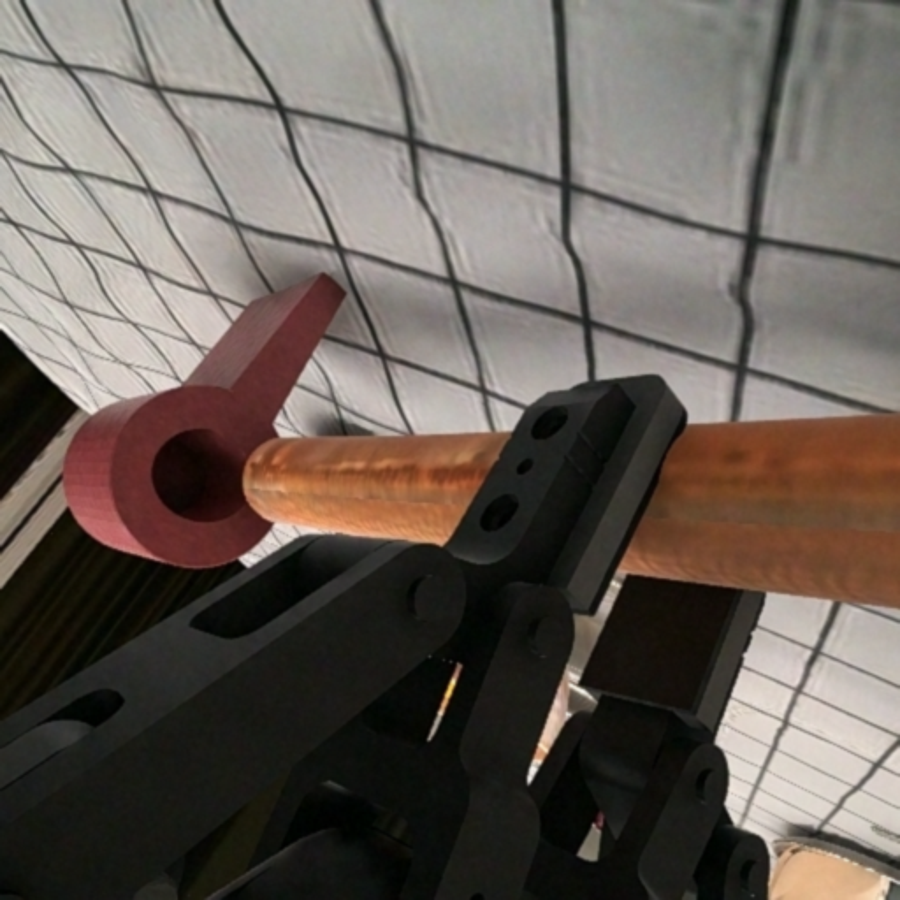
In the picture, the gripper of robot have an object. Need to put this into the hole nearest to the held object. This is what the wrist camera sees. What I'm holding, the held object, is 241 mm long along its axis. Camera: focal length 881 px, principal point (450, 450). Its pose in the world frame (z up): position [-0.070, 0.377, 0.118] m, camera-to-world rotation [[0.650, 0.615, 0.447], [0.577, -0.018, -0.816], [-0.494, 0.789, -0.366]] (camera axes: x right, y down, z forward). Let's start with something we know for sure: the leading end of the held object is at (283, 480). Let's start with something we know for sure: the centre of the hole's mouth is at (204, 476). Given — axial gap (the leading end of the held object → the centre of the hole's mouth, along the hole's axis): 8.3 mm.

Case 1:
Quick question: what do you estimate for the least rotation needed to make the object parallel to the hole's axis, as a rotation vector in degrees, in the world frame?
[1, 0, 3]
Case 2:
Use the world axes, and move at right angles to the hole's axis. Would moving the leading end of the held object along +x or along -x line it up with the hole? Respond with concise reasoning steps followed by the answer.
Move down in the image ≈ -0.7 mm, along [0.58, 0.00, 0.81]
Move farther from the camera ≈ -19.2 mm, along [0.81, 0.00, -0.58]
x: -0.7 × 0.58 + -19.2 × 0.81 = -16.0 mm
Answer: -x
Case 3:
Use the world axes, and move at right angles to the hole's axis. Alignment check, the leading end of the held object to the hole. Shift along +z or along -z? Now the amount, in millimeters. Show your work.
Move down in the image ≈ -0.7 mm, along [0.58, 0.00, 0.81]
Move farther from the camera ≈ -19.2 mm, along [0.81, 0.00, -0.58]
z: -0.7 × 0.81 + -19.2 × -0.58 = 10.6 mm
Answer: +z, 10.6 mm
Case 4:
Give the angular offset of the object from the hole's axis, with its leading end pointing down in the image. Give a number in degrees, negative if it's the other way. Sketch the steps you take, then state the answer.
Leading end at (283, 480)
50 mm back along its center line: (385, 485)
If it were straight, that would be at (376, 482)
The difference has a component of 2.6 px down in the image
At about 4.39 px/mm, that's 2.6 / 4.39 = 0.6 mm
Its tail end leans asin(0.6 / 50) = 1° that way, so its leading end points up in the image
Answer: -1
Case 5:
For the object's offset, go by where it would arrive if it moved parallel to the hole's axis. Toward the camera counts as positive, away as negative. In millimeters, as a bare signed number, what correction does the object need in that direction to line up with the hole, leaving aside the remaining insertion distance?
19.2
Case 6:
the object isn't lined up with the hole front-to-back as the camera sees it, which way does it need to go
forward, toward the camera
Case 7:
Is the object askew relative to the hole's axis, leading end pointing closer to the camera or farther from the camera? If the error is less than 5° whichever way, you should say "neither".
neither
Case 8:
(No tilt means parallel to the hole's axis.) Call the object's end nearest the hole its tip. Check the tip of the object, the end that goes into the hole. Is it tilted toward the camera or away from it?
Toward the camera
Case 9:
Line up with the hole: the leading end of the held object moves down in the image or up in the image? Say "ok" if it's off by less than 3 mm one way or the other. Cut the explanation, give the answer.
ok
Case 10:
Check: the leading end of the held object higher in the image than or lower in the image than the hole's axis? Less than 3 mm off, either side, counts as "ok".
ok
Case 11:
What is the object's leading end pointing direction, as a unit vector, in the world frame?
[-0.05, -1.00, 0.02]
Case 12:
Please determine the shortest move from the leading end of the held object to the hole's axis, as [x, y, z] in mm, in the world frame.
[-16.0, 0.0, 10.7]
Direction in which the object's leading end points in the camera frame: [-0.62, 0.00, 0.79]
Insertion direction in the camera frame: [-0.58, 0.02, 0.82]
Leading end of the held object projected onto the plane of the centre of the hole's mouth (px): (271, 480)
